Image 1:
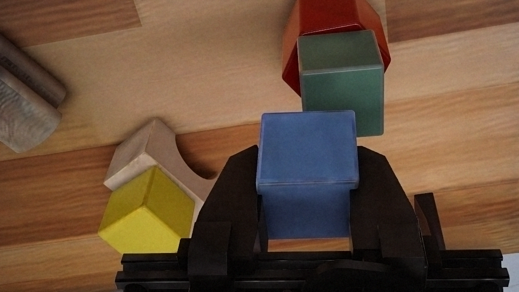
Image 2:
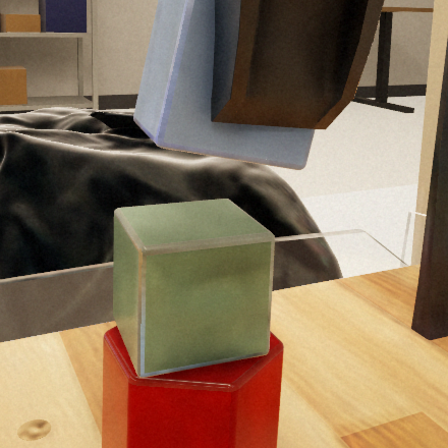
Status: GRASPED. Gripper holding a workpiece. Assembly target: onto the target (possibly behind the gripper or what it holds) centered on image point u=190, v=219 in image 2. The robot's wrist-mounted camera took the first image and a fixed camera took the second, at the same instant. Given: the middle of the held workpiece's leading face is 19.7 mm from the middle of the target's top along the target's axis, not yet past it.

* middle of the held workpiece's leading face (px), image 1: (307, 141)
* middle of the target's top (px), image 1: (342, 105)
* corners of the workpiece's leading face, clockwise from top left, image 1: (261, 111), (354, 107), (348, 169), (264, 171)
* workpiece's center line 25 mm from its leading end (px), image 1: (311, 202)
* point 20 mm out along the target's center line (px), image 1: (348, 138)
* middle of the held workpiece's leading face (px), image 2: (212, 145)
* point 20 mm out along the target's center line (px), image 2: (191, 132)
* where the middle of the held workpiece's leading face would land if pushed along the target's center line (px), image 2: (210, 239)
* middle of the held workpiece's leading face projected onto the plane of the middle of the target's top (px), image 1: (304, 109)

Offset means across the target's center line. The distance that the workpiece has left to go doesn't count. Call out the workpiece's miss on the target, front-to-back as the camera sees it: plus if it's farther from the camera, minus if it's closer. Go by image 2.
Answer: -12.7 mm

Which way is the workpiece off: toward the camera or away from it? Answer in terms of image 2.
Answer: Toward the camera, 12.7 mm.

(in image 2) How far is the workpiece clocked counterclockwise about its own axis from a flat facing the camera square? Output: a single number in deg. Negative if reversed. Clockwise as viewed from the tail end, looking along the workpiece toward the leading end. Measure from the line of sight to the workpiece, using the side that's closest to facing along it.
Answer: 17

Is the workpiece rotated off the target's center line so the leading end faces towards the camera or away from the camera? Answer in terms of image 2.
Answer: towards

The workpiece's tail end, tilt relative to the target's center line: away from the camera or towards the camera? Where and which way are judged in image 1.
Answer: away

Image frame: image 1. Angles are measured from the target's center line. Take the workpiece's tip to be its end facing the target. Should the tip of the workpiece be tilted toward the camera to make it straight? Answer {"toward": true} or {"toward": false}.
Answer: {"toward": false}
